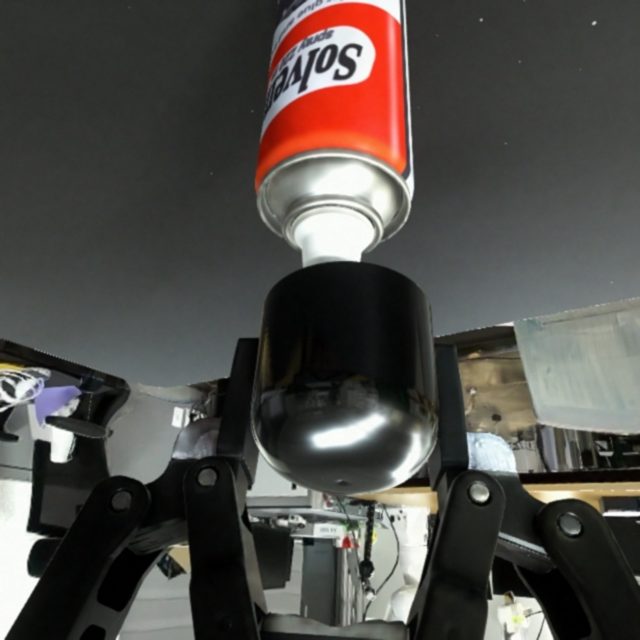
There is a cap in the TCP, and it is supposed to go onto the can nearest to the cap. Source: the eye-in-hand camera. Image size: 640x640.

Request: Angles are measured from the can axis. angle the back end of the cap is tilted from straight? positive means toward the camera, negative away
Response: +12°
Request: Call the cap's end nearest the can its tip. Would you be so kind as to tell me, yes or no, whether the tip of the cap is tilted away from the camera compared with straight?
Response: Yes
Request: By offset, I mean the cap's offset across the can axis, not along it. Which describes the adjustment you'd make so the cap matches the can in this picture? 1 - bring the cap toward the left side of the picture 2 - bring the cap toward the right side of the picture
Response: 1
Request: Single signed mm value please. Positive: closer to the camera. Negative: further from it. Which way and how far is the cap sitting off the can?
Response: -10.6
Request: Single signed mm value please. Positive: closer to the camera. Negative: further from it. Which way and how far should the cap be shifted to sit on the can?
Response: 10.6
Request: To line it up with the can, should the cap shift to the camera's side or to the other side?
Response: the camera's side
